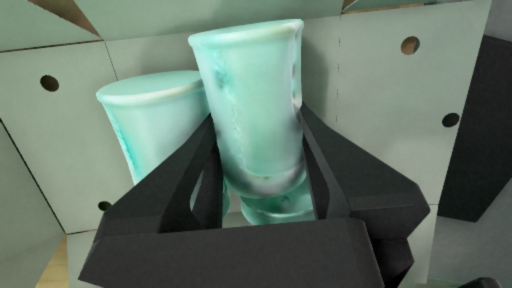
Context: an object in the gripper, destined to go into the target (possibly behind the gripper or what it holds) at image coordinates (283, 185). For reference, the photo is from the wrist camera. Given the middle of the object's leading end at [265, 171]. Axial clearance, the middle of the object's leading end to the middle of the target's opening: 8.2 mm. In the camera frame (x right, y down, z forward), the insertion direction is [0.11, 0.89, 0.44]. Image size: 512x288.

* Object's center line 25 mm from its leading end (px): [259, 132]
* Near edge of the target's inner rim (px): [287, 213]
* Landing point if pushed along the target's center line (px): [266, 183]
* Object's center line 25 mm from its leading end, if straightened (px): [260, 132]
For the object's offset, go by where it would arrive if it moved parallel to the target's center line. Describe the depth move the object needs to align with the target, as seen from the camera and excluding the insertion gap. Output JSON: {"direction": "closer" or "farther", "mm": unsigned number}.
{"direction": "closer", "mm": 3}
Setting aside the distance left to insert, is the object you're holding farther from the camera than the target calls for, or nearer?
Farther
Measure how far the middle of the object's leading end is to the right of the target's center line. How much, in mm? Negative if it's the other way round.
-10
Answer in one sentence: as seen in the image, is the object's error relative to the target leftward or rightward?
Its error is leftward.
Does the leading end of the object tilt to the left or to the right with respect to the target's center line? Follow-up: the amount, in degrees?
1 degree right
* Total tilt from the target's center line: 2 degrees
